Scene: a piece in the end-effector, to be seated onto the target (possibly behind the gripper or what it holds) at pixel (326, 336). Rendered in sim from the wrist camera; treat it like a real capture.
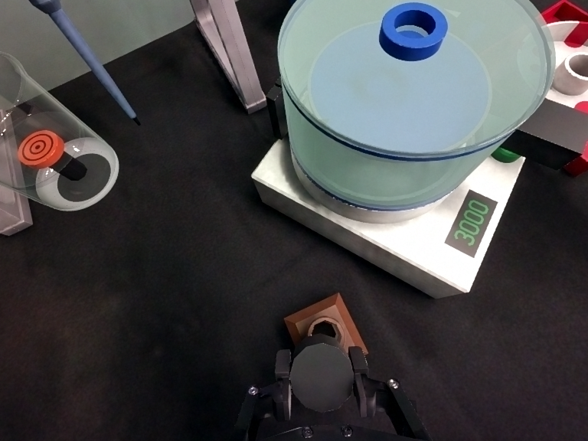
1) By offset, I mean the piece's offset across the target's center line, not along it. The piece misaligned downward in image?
Yes
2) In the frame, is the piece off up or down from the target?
down
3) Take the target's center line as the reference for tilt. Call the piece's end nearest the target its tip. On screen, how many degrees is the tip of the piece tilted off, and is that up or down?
10.9°, up
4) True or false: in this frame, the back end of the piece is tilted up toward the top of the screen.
False
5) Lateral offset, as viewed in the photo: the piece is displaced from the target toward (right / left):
Left
